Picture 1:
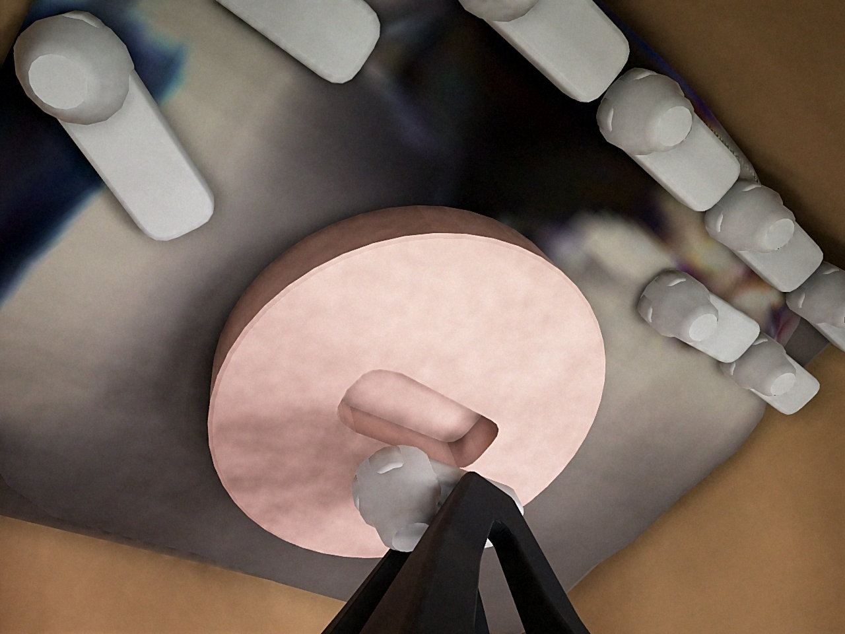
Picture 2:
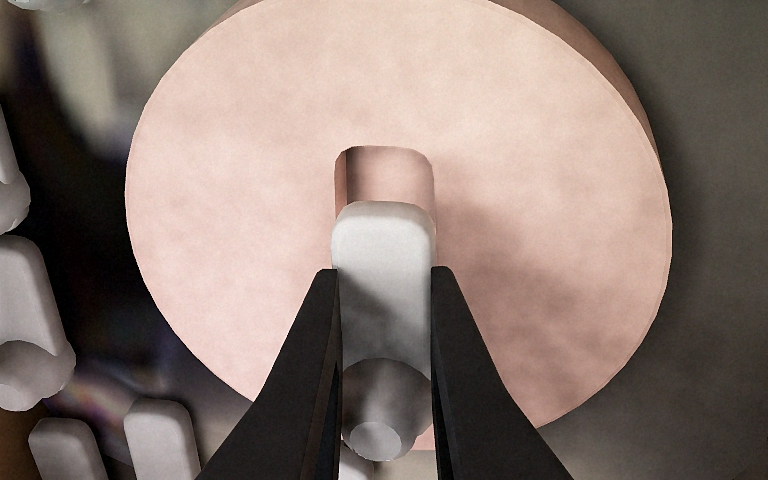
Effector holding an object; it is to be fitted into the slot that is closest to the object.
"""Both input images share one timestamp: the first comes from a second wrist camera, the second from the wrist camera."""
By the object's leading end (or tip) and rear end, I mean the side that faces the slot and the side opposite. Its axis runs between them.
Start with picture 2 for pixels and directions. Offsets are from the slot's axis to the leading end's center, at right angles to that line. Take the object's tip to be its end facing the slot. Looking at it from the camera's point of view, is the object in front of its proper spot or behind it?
front

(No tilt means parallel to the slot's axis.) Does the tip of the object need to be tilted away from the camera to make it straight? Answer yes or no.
no

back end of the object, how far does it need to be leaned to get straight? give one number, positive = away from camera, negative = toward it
+2°

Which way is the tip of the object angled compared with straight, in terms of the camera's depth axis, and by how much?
Away from the camera, 2°

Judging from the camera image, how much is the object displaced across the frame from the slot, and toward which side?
3.4 mm toward the right
